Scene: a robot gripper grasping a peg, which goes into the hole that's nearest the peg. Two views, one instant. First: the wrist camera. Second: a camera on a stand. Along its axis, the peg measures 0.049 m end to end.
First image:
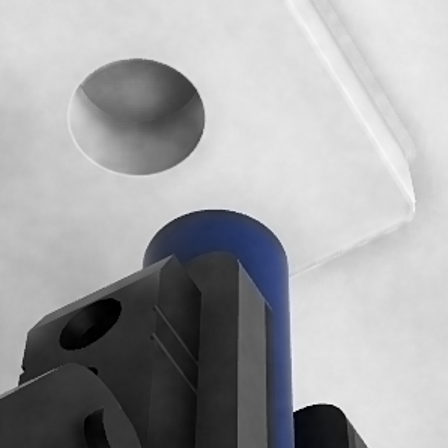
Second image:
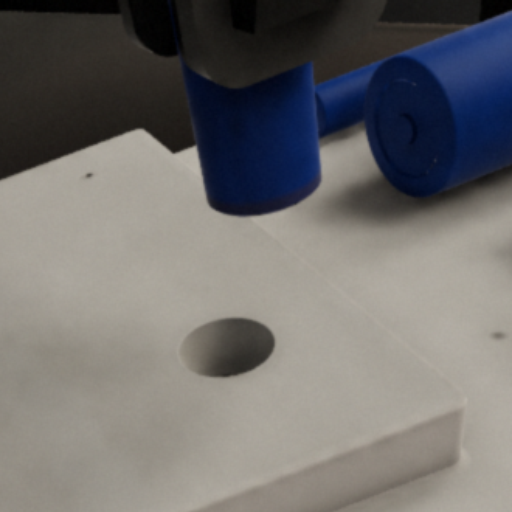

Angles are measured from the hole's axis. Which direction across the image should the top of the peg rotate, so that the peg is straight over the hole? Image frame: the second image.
Right

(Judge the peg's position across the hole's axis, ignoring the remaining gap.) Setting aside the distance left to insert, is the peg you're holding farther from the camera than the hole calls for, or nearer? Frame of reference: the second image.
Nearer

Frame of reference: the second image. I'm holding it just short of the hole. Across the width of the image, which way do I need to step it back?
To the left.

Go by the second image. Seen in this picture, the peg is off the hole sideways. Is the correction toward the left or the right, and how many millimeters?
Toward the left, 9.1 mm
